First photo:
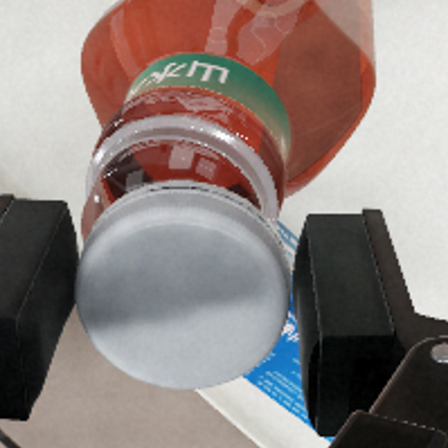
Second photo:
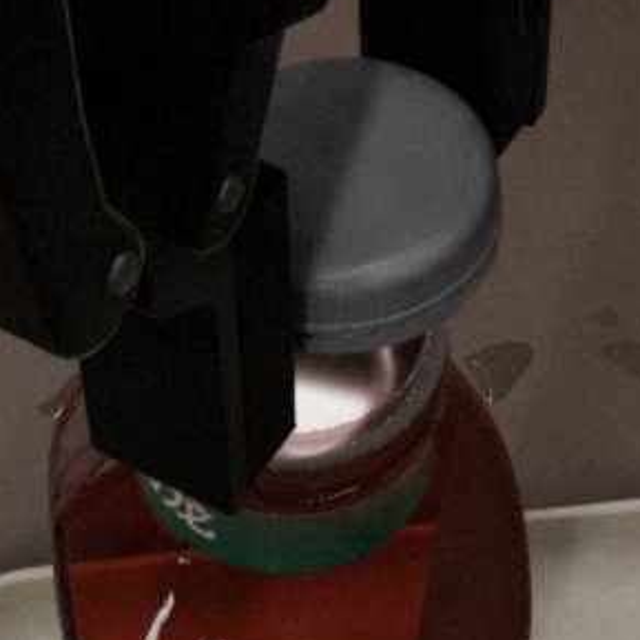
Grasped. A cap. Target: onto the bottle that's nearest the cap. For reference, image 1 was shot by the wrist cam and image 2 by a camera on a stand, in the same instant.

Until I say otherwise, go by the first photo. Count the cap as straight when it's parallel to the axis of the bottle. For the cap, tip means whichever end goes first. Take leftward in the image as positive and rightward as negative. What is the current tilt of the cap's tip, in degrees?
3°
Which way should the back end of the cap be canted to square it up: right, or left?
It should be canted left.
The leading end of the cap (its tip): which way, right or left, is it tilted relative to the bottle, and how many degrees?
Left, 3°
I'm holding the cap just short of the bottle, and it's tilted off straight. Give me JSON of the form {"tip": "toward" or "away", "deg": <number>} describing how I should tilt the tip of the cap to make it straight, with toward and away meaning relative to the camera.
{"tip": "toward", "deg": 11}
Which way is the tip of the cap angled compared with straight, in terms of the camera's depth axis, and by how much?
Away from the camera, 11°
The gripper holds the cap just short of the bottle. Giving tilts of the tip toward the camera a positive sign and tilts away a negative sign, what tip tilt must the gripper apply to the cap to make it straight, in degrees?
+11°
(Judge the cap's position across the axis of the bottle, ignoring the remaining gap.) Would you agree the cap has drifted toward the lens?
No
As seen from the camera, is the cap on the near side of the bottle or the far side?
far
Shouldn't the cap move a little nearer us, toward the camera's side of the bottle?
Yes
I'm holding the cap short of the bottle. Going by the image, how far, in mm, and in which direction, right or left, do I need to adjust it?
5.5 mm, left
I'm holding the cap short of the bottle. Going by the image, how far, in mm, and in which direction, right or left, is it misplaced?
5.5 mm, right
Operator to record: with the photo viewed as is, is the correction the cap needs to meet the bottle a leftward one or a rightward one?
Leftward
